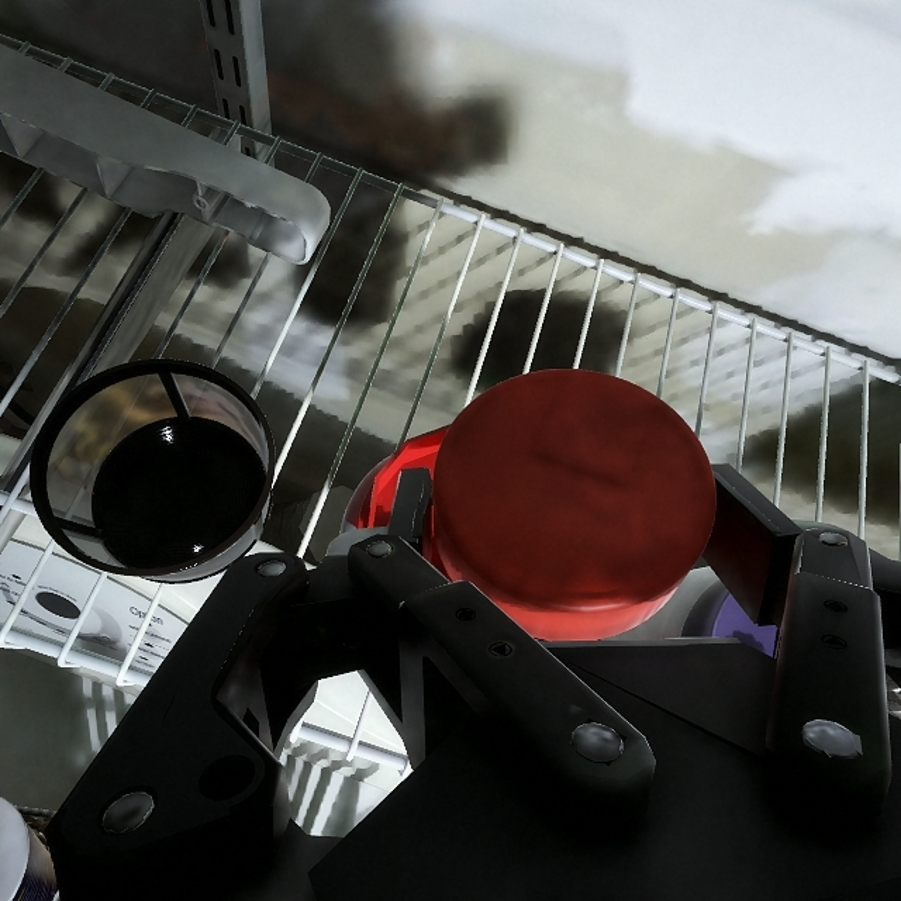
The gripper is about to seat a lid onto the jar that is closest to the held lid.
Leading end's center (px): x=560, y=517
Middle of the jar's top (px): x=468, y=515
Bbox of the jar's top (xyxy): [370, 425, 561, 615]
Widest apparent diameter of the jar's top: 199 px
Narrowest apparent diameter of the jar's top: 186 px
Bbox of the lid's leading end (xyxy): [434, 415, 690, 642]
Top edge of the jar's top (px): x=467, y=423
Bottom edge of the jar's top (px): x=469, y=617
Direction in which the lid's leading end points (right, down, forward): [0.03, 0.52, 0.85]
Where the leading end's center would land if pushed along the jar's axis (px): x=529, y=540
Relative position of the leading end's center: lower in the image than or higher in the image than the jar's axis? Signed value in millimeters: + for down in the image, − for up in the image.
6.8
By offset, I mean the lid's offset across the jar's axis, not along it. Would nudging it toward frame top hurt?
No
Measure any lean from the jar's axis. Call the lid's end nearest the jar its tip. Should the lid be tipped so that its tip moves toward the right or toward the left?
Its tip should move toward the left.
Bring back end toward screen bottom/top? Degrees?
Toward screen bottom, 11°
